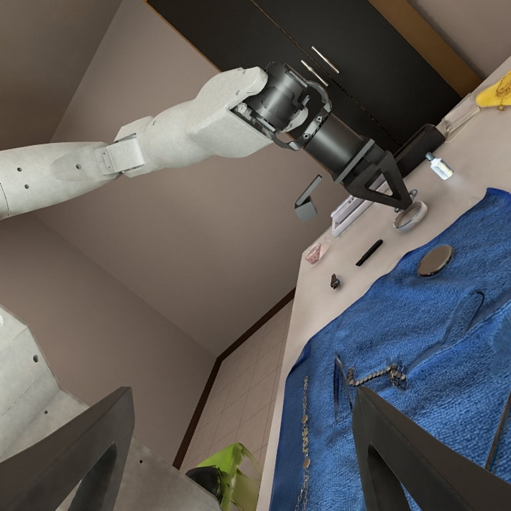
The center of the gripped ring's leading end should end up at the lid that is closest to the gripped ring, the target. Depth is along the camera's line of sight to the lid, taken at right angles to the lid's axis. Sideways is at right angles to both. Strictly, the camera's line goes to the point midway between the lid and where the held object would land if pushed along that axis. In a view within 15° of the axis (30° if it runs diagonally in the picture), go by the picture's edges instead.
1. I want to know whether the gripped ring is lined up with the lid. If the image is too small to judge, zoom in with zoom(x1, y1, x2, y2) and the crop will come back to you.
zoom(370, 150, 470, 250)
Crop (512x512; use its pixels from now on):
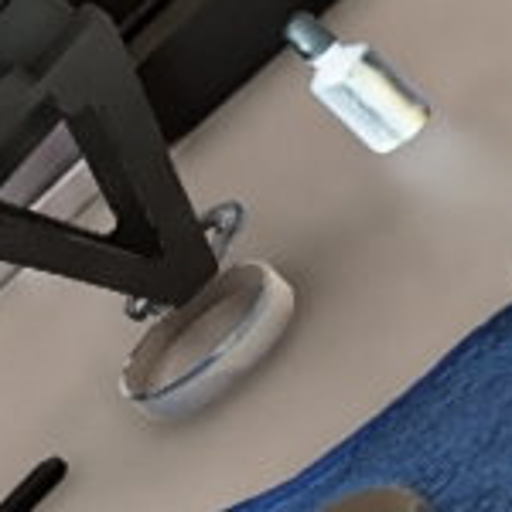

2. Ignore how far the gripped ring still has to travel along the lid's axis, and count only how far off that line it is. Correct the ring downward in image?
Yes

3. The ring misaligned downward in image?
No

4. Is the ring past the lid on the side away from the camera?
Yes

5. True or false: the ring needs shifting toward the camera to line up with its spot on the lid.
True

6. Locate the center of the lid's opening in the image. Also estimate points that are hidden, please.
[192, 329]

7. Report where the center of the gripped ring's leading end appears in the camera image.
[188, 265]

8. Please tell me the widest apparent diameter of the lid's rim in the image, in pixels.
182 px

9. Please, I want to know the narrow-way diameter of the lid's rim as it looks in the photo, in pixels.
60 px

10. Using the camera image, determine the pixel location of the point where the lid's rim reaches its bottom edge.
[126, 389]

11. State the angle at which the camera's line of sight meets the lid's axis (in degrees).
70°

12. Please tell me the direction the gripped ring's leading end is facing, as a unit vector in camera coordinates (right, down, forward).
[0.79, 0.60, 0.12]

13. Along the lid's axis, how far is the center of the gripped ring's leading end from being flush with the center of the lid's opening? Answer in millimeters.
9 mm

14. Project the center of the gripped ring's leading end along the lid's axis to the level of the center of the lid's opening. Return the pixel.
[210, 287]

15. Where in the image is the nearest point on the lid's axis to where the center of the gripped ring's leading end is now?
[169, 307]
